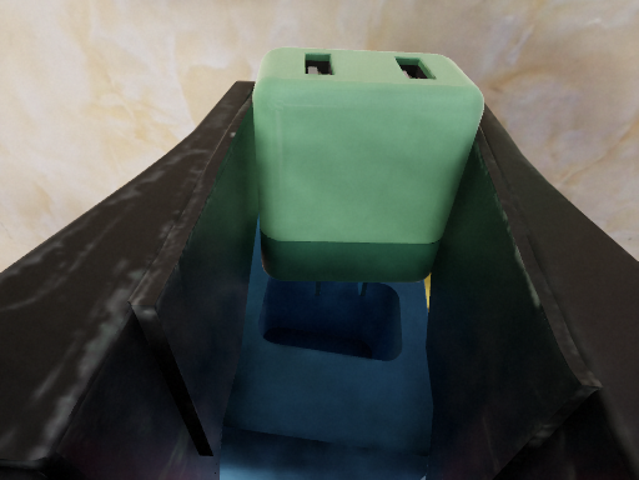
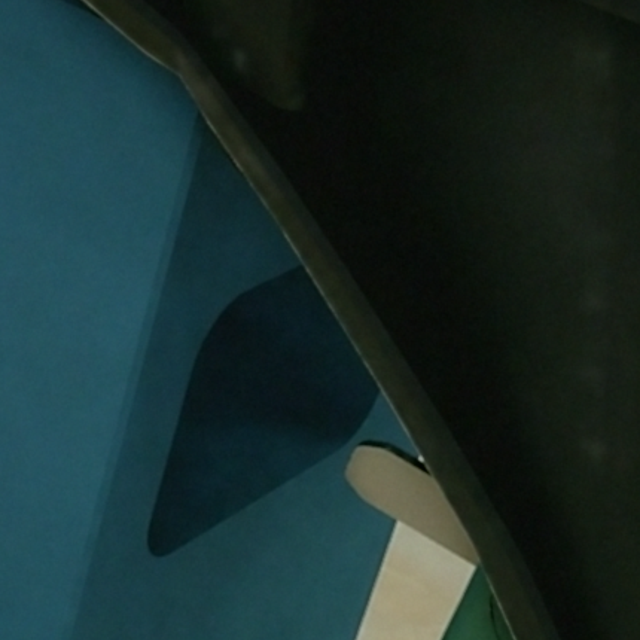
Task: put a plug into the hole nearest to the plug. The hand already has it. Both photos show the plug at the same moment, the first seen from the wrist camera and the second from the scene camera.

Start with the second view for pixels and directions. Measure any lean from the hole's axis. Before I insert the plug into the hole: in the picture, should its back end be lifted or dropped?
Lifted
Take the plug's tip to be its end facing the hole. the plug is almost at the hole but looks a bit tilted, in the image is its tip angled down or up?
its tip is angled up.
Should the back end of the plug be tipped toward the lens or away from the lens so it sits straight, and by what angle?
Toward the lens, 8°
